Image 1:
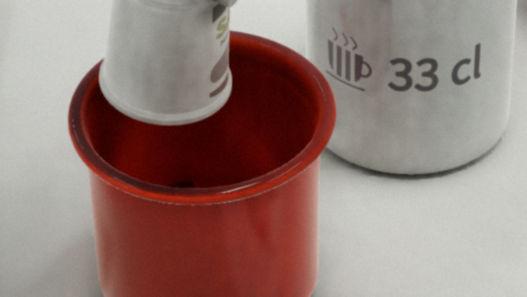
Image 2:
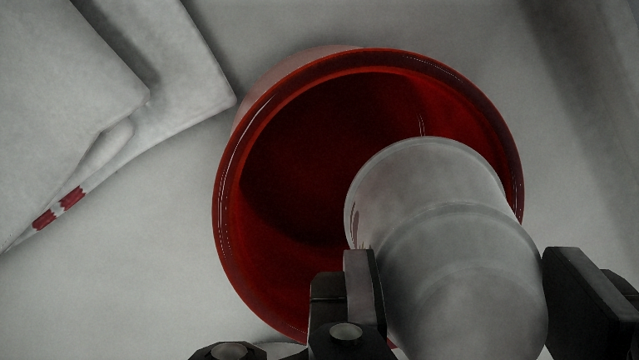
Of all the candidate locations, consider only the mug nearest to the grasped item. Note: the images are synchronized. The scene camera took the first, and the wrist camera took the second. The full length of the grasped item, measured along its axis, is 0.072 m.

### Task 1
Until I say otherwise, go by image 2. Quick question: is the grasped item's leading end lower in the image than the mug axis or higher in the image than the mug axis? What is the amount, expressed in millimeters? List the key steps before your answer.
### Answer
Leading end at (424, 214), mug at (370, 210)
Gap along the axis ≈ 7.1 mm
Pushed straight in, it lands at (418, 207)
Its miss has a component of 1.2 px toward the top of the picture
Scale that way ≈ 3.31 px/mm
Offset = 1.2 / 3.31 = 0.4 mm
Answer: 0.4 mm higher

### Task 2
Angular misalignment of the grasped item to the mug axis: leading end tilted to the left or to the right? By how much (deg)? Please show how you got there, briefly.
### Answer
Leading end at (424, 214)
50 mm back along its center line: (457, 288)
If it were straight, that would be at (484, 284)
The difference has a component of 26.3 px to the left
At about 4.43 px/mm, that's 26.3 / 4.43 = 5.9 mm
Its back end leans asin(5.9 / 50) = 7° that way, so its leading end points to the right
Answer: 7° right

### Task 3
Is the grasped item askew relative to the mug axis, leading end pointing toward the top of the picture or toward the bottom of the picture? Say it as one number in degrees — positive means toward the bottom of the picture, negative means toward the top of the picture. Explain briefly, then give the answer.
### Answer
Leading end at (424, 214)
50 mm back along its center line: (457, 288)
If it were straight, that would be at (484, 284)
The difference has a component of 3.4 px toward the bottom of the picture
At about 4.26 px/mm, that's 3.4 / 4.26 = 0.8 mm
Its back end leans asin(0.8 / 50) = 1° that way, so its leading end points toward the top of the picture
Answer: -1

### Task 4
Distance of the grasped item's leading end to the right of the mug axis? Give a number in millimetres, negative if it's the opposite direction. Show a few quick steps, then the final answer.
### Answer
Leading end at (424, 214), mug at (370, 210)
Gap along the axis ≈ 7.1 mm
Pushed straight in, it lands at (418, 207)
Its miss has a component of 47.3 px to the right
Scale that way ≈ 3.39 px/mm
Offset = 47.3 / 3.39 = 14.0 mm
Answer: 14.0
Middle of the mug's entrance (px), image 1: (202, 108)
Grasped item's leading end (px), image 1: (165, 82)
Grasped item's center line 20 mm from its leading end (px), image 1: (168, 36)
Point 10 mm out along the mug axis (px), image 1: (201, 85)
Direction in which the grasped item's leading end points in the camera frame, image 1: [-0.09, 0.74, 0.67]
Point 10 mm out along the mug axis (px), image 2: (377, 221)
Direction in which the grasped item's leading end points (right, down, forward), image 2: [-0.01, -0.28, 0.96]
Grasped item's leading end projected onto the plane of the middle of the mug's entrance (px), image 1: (166, 98)

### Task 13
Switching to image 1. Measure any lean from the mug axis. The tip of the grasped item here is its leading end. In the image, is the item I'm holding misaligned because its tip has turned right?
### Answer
No

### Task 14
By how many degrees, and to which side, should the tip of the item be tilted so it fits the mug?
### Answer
6° to the right
